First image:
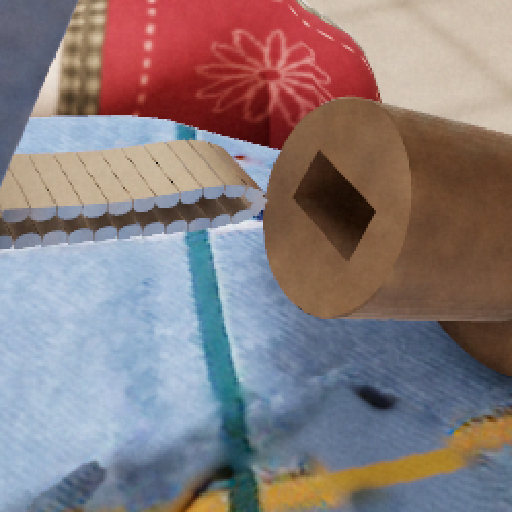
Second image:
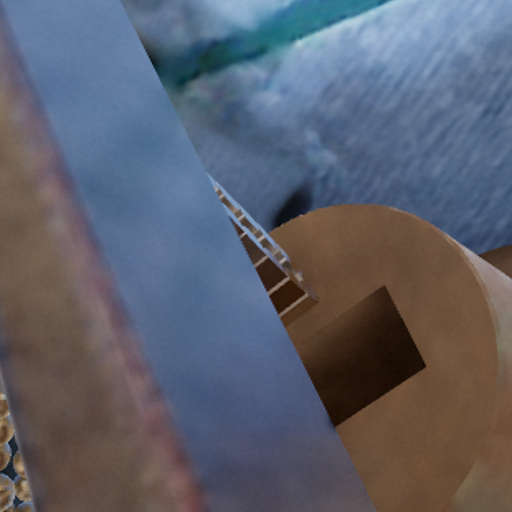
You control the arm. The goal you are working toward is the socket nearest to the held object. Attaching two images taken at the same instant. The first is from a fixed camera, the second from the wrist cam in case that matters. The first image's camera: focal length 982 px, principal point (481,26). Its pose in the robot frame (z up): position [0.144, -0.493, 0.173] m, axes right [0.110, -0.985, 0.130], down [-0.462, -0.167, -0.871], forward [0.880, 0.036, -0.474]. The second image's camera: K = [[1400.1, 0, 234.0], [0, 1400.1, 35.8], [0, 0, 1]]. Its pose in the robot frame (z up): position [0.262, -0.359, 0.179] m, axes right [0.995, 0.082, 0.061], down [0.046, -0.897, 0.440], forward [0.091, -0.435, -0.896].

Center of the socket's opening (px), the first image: (332,204)
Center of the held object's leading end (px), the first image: (245,179)
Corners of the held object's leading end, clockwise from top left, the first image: (227,145), (269,190), (265,215), (223,168)
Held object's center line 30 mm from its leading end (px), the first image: (65,192)
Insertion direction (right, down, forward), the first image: [0.63, 0.23, 0.74]
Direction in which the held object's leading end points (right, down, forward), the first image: [0.78, 0.03, 0.62]
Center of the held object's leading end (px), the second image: (248,345)
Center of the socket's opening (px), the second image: (332,374)
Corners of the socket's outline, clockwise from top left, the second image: (244,381), (384,284), (426,366), (278,464)
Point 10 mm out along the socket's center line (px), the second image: (289,355)
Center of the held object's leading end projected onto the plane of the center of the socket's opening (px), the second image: (344,386)
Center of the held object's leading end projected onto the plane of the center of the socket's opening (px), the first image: (336,192)

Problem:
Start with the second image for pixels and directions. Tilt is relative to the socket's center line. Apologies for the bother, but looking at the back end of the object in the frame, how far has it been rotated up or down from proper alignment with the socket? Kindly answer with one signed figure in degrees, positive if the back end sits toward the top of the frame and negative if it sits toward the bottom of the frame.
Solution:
+13°

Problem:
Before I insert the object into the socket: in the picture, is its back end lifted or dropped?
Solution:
Lifted

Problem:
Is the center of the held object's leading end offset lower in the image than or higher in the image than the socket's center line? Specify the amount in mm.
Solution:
Lower, 0.8 mm

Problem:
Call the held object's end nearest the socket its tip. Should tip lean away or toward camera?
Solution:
away

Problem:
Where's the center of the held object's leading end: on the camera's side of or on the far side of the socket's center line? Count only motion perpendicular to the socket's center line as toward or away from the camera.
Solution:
Camera's side

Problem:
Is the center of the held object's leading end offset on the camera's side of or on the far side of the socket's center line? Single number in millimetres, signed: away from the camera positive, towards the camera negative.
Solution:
-2.1

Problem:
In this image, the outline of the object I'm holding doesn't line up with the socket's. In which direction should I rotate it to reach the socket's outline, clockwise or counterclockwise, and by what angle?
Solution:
Clockwise, 7°.

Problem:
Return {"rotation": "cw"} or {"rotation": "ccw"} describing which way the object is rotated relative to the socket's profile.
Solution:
{"rotation": "ccw"}

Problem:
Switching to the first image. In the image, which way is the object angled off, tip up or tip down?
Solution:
Tip up

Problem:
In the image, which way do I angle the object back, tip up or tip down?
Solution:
Tip down

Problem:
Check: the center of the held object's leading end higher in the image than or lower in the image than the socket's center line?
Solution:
Higher

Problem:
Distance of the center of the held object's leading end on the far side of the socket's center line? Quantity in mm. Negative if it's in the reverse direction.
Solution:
-0.4
